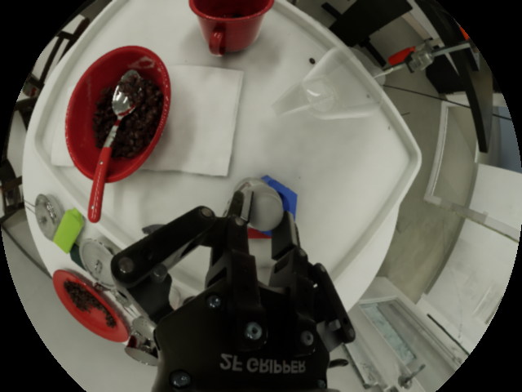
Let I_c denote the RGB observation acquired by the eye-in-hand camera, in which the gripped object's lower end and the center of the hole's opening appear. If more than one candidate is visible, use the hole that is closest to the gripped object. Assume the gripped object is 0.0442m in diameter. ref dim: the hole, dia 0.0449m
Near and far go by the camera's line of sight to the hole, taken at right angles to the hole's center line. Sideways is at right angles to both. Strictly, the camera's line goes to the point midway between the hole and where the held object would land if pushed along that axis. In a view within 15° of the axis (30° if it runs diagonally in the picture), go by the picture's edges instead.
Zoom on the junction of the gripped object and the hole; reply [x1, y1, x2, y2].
[170, 120, 330, 280]
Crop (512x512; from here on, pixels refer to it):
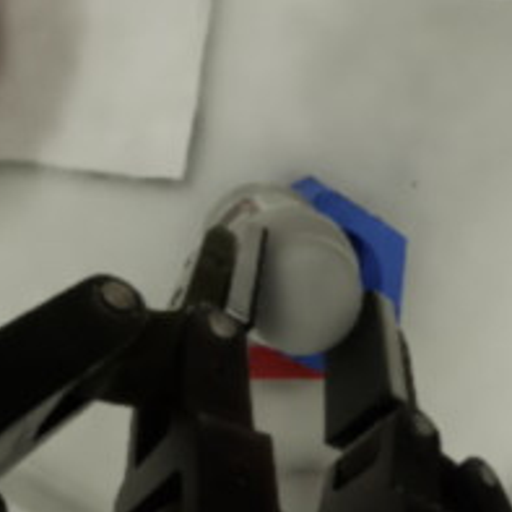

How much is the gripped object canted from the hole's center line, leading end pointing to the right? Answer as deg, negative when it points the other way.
-4

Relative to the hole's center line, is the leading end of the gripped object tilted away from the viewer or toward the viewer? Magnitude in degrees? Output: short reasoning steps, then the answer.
Leading end at [262, 244]
50 mm back along its center line: [290, 280]
If it were straight, that would be at [282, 292]
The difference has a component of 5.3 px toward the viewer
At about 3.53 px/mm, that's 5.3 / 3.53 = 1.5 mm
Its rear end leans asin(1.5 / 50) = 2° that way, so its leading end points away from the viewer
Answer: 2 degrees away

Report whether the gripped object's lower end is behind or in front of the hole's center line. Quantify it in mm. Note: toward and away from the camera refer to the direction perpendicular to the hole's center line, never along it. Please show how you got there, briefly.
Leading end at [262, 244], hole at [324, 286]
Gap along the axis ≈ 3.9 mm
Pushed straight in, it lands at [261, 241]
Its miss has a component of 69.6 px toward the viewer
Scale that way ≈ 2.62 px/mm
Offset = 69.6 / 2.62 = 26.6 mm
Answer: 26.6 mm in front
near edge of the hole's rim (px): [296, 234]
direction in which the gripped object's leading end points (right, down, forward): [-0.20, -0.19, 0.96]
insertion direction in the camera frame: [-0.15, -0.25, 0.96]
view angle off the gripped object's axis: 14 degrees
